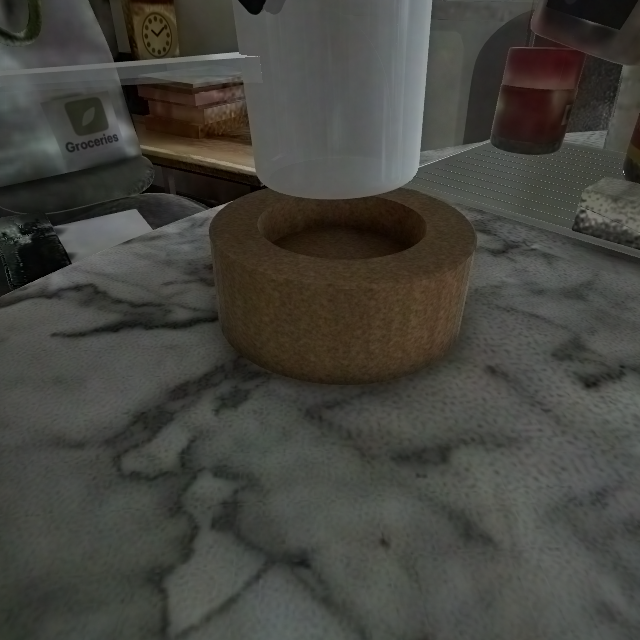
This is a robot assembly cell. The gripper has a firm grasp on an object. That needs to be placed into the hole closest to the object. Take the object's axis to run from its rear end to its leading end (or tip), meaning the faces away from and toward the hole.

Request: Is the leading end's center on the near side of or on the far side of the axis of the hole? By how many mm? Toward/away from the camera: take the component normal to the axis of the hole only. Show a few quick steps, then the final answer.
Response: Leading end at (337, 176), hole at (342, 221)
Gap along the axis ≈ 14.7 mm
Pushed straight in, it lands at (335, 225)
Its miss has a component of 3.9 px to the near side
Scale that way ≈ 1.32 px/mm
Offset = 3.9 / 1.32 = 3.0 mm
Answer: Near side, 3.0 mm
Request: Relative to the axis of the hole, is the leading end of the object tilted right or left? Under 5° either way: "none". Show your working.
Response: Leading end at (337, 176)
30 mm back along its center line: (334, 55)
If it were straight, that would be at (341, 55)
The difference has a component of 6.5 px left
At about 4.06 px/mm, that's 6.5 / 4.06 = 1.6 mm
Its rear end leans asin(1.6 / 30) = 3° that way, so its leading end points right
Answer: none
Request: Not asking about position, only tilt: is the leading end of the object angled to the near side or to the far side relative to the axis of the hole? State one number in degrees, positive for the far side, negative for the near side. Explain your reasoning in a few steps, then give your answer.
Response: Leading end at (337, 176)
30 mm back along its center line: (334, 55)
If it were straight, that would be at (341, 55)
The difference has a component of 0.2 px to the far side
At about 0.47 px/mm, that's 0.2 / 0.47 = 0.4 mm
Its rear end leans asin(0.4 / 30) = 1° that way, so its leading end points to the near side
Answer: -1
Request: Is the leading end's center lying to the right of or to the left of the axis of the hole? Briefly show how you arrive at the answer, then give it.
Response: Leading end at (337, 176), hole at (342, 221)
Gap along the axis ≈ 14.7 mm
Pushed straight in, it lands at (335, 225)
Its miss has a component of 6.7 px left
Scale that way ≈ 3.38 px/mm
Offset = 6.7 / 3.38 = 2.0 mm
Answer: Left
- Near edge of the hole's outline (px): (341, 259)
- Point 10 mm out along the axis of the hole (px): (343, 189)
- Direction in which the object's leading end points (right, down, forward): [0.04, 0.84, 0.54]
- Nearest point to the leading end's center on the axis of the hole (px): (344, 173)
